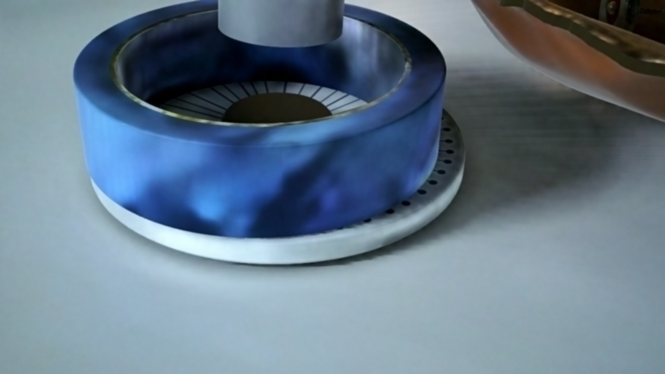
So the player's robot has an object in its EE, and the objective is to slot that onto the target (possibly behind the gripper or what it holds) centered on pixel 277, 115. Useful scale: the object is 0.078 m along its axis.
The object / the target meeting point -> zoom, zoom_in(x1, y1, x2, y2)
zoom_in(200, 0, 450, 250)
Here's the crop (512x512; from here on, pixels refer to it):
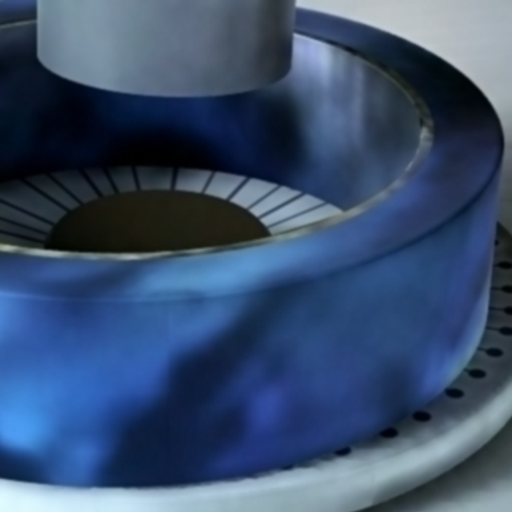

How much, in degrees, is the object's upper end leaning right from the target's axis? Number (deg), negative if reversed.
3

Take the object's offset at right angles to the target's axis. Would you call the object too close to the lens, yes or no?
No

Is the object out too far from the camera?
Yes

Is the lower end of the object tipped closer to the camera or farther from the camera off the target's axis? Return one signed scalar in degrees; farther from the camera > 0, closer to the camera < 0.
-5

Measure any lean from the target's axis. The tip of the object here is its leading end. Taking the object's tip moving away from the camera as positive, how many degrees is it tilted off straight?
-5°
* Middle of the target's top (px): [159, 236]
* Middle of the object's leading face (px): [164, 57]
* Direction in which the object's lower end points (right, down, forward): [-0.06, 0.89, 0.45]
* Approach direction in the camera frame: [-0.02, 0.85, 0.53]
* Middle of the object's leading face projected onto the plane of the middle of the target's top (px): [166, 221]
